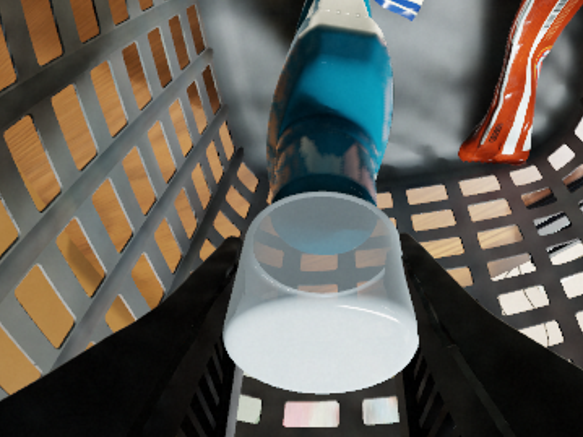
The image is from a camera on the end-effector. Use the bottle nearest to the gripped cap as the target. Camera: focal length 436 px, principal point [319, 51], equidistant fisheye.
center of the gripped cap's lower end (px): [322, 250]
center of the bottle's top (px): [323, 220]
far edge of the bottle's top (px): [322, 258]
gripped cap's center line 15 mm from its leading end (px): [321, 303]
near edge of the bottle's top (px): [325, 176]
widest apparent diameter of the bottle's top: 108 px
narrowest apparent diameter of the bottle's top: 81 px
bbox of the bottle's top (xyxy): [269, 177, 377, 257]
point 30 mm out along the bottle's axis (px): [319, 321]
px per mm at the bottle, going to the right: 4.2
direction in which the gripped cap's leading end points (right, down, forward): [0.02, -0.32, 0.95]
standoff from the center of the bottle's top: 11.7 mm
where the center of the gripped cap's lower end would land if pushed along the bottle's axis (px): [324, 215]
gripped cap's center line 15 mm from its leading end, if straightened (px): [320, 303]
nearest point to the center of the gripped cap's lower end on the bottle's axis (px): [322, 255]
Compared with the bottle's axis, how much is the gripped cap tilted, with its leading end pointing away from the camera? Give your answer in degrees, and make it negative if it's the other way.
0
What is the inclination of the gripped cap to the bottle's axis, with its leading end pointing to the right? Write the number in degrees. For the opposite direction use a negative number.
-1
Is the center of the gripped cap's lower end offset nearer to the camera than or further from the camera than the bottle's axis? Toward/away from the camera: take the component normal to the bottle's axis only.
nearer
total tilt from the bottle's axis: 1 degree
